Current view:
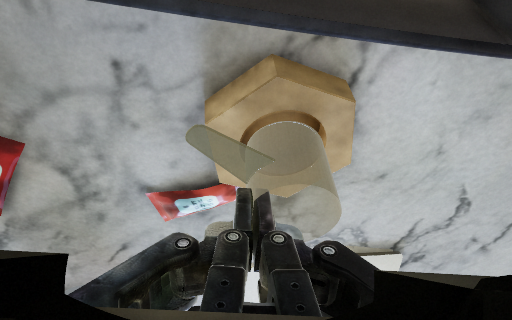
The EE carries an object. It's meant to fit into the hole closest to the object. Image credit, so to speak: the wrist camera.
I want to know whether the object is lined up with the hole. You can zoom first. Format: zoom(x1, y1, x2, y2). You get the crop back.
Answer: zoom(170, 70, 360, 260)
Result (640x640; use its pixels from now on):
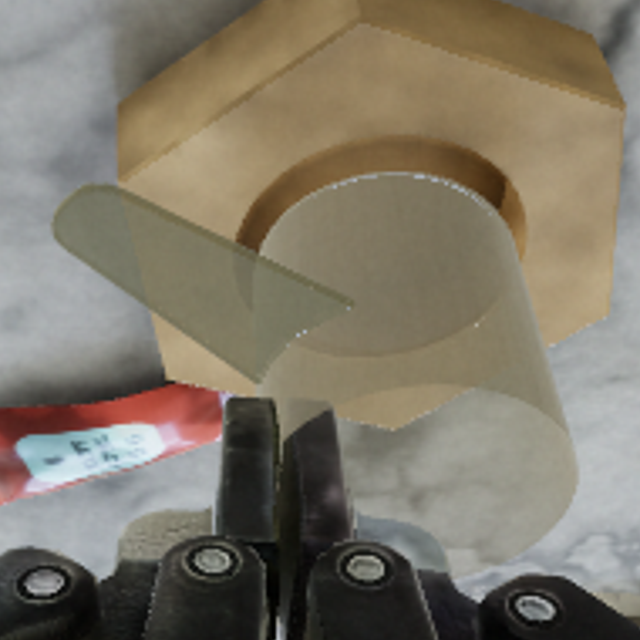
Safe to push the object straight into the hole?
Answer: No. Tilt the object's tail end 3 deg right, pivoting on its leading end. Then guide it straight in.
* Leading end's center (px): (383, 267)
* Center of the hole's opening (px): (380, 254)
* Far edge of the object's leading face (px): (402, 354)
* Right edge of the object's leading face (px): (512, 243)
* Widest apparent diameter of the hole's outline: 297 px
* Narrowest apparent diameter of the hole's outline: 217 px
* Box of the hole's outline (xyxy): [233, 135, 527, 356]
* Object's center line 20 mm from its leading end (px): (396, 353)
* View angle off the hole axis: 43 deg
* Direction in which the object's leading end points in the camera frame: [-0.05, -0.69, 0.72]
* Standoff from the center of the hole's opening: 3.4 mm
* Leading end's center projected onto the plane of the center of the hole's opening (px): (380, 254)
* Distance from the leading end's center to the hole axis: 0.0 mm
